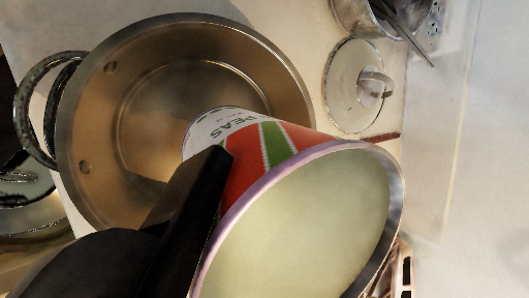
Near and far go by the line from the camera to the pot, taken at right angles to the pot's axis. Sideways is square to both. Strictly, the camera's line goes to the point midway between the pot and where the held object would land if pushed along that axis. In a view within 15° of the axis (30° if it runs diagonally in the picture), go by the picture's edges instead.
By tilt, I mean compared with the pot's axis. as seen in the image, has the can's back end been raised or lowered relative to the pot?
it's been lowered.
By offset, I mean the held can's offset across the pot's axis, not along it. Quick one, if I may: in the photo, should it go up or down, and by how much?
Down, 1.5 mm
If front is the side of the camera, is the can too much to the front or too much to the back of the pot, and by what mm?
Too much to the front, 1.5 mm.
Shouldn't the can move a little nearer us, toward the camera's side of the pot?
No
